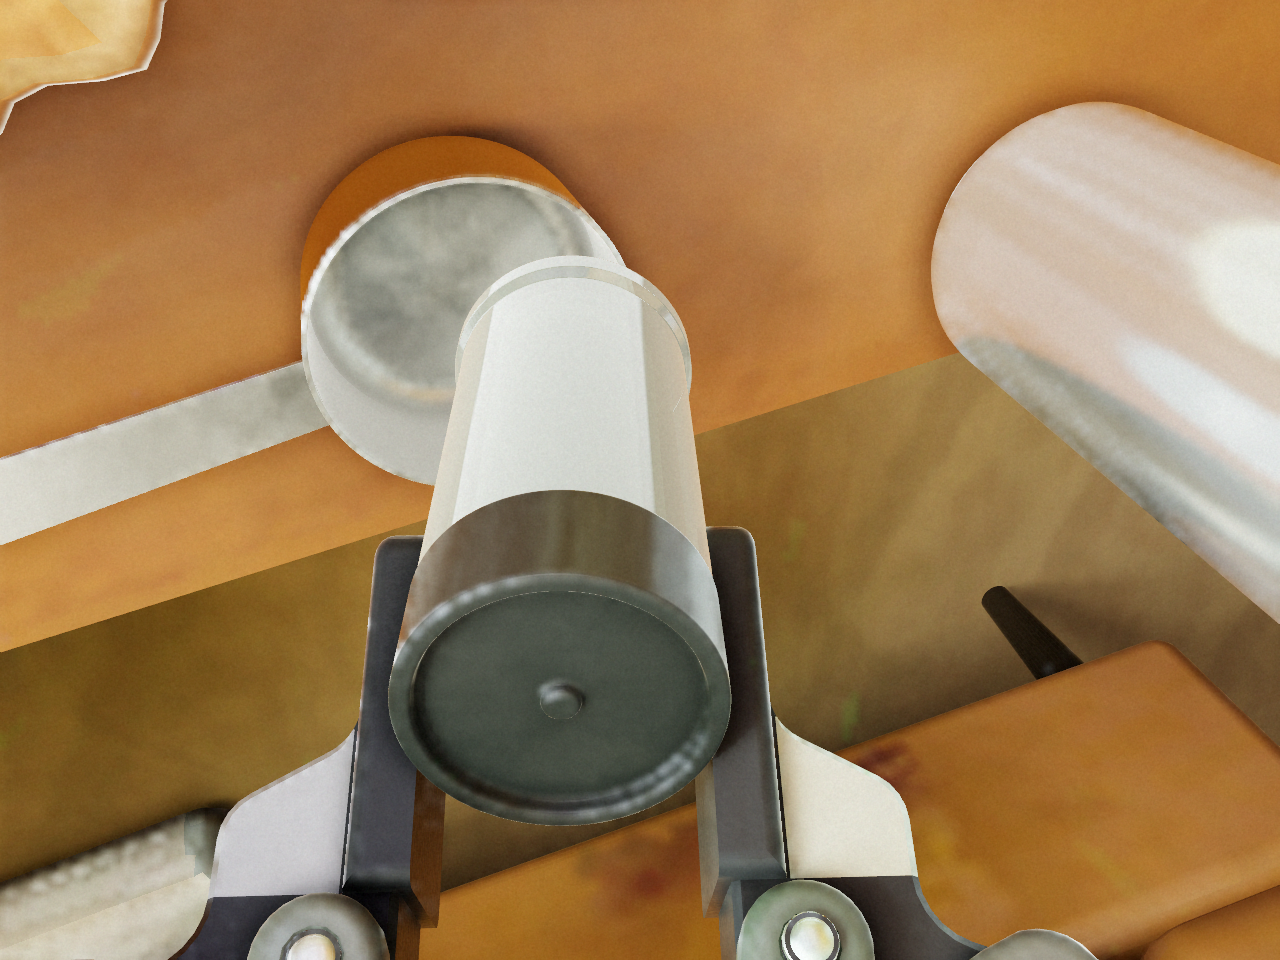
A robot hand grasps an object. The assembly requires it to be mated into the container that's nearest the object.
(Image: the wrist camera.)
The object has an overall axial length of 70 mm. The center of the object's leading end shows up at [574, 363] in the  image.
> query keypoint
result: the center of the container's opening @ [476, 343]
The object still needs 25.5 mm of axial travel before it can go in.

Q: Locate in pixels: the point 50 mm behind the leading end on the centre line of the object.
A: [565, 578]
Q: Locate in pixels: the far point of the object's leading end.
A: [612, 456]
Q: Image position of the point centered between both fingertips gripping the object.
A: [567, 566]
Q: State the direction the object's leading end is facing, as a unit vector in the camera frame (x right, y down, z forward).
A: [-0.03, -0.54, 0.84]
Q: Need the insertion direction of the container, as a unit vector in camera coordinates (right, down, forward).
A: [-0.27, -0.51, 0.82]
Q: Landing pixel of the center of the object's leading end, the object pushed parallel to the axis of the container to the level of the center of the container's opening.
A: [538, 295]
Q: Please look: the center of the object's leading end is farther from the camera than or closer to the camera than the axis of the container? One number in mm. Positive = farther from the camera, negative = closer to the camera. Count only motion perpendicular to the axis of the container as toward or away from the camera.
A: -3
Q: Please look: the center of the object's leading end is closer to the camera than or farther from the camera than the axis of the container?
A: Closer
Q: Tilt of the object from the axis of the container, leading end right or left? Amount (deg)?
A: Right, 13.7°
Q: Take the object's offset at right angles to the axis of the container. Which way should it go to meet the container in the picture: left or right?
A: Left
